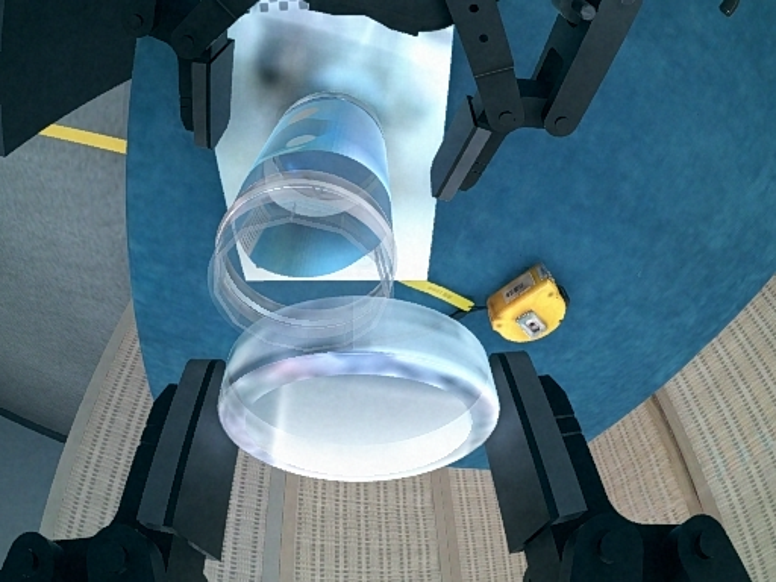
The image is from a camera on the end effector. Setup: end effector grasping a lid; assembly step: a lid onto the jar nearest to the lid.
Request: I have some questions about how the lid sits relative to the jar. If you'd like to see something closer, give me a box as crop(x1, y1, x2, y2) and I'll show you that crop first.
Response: crop(120, 132, 570, 582)
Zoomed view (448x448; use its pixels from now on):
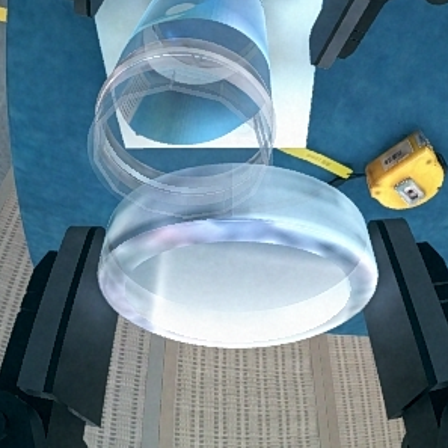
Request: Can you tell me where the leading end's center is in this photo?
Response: (237, 258)
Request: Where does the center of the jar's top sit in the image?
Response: (179, 163)
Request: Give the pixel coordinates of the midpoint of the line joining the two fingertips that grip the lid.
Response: (237, 262)
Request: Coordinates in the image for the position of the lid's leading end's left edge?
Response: (108, 245)
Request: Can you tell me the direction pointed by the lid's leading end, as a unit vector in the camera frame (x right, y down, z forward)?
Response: [-0.05, -0.68, 0.73]
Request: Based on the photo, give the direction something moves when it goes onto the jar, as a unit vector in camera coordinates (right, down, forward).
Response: [-0.04, -0.68, 0.73]
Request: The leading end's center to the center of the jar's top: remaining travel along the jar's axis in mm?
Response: 31.3 mm
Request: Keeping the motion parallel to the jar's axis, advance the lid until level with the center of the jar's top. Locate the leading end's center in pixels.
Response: (238, 157)
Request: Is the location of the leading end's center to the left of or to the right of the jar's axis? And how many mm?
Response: right, 15.8 mm
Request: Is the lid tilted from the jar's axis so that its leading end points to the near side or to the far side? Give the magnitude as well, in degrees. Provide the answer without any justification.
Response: far side, 1 degree
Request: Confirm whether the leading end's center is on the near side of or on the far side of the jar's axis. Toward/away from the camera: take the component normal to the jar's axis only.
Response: near side
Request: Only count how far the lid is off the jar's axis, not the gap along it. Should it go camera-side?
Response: No.
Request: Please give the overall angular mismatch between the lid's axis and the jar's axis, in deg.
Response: 1 degree
